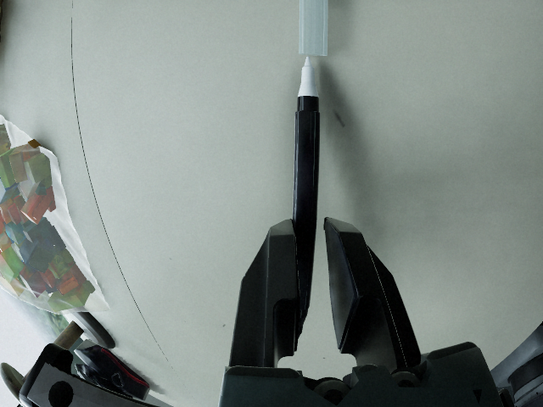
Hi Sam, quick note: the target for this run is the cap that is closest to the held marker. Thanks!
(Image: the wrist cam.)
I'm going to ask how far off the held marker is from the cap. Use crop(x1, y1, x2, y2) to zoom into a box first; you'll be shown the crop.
crop(250, 30, 350, 130)
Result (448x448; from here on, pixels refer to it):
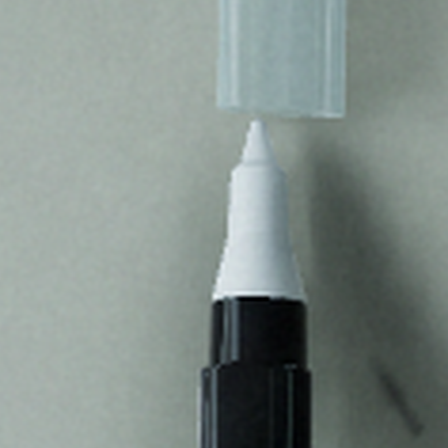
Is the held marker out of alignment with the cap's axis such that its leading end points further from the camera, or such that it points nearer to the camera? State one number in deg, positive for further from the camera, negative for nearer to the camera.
+17
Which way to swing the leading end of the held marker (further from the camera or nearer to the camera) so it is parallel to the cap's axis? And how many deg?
nearer, 17°
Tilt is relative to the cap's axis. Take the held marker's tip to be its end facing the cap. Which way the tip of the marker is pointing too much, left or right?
It points too much to the left.
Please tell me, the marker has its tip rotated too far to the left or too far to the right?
Too far to the left.
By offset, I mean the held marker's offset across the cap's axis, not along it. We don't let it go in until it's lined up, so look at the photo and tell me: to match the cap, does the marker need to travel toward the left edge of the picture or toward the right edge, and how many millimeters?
Toward the right edge, 2.0 mm
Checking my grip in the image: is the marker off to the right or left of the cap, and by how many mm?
Left, 2.0 mm
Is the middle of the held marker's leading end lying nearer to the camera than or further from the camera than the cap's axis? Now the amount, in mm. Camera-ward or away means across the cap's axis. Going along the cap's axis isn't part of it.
Can't tell exactly from this view: probably between 8.0 mm nearer and 14.0 mm further. A closer look or another angle would help.
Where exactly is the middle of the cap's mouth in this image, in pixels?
(282, 112)
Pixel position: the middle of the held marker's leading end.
(258, 118)
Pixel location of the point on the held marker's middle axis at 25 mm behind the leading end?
(258, 390)
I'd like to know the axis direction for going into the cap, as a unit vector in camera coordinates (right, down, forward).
[0.00, -0.87, -0.50]
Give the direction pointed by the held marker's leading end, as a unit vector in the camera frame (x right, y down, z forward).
[0.01, -0.97, -0.23]
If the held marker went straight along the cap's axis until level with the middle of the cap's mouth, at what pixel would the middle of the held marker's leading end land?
(258, 112)
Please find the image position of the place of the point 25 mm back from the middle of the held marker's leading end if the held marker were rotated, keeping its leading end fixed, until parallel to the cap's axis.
(250, 387)
